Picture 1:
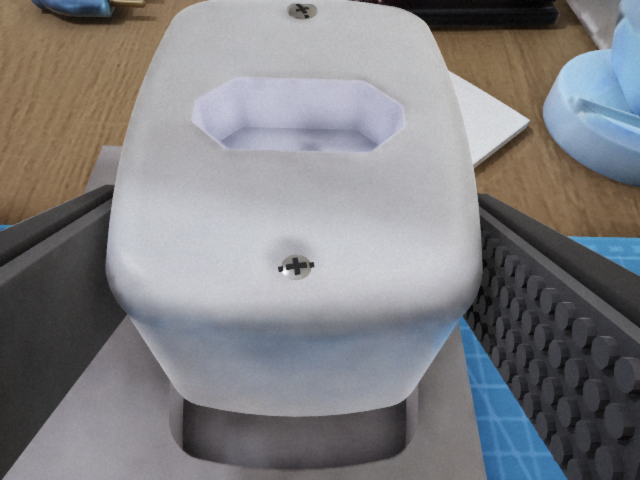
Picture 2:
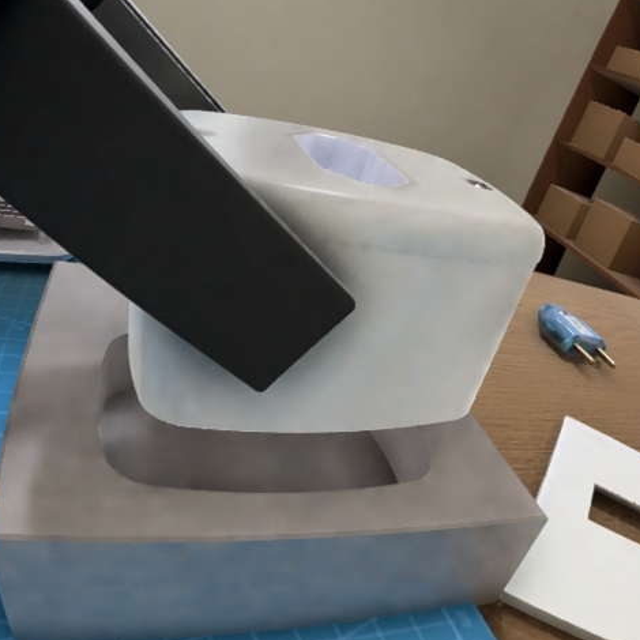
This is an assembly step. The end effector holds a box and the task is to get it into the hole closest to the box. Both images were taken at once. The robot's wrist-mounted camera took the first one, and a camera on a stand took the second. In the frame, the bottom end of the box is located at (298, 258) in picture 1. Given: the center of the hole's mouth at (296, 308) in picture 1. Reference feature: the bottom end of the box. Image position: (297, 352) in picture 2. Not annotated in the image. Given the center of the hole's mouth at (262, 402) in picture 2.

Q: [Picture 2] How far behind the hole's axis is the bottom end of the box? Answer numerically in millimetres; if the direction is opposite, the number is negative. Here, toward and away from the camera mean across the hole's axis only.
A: 1.5
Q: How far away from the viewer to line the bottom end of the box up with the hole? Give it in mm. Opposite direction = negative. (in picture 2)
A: -1.5
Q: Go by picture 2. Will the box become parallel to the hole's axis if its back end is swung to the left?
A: No
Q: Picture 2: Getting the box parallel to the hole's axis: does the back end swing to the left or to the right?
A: Right
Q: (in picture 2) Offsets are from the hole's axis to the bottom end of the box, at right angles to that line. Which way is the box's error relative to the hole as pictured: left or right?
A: Right
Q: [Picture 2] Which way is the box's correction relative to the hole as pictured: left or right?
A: Left
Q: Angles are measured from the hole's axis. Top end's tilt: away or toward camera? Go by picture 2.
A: toward
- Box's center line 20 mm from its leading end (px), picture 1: (298, 208)
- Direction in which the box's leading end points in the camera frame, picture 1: [-0.04, 0.58, 0.82]
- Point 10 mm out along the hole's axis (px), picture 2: (270, 367)
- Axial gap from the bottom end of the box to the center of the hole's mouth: 15.0 mm
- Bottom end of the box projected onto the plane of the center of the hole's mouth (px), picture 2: (283, 404)
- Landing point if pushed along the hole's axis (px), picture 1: (298, 291)
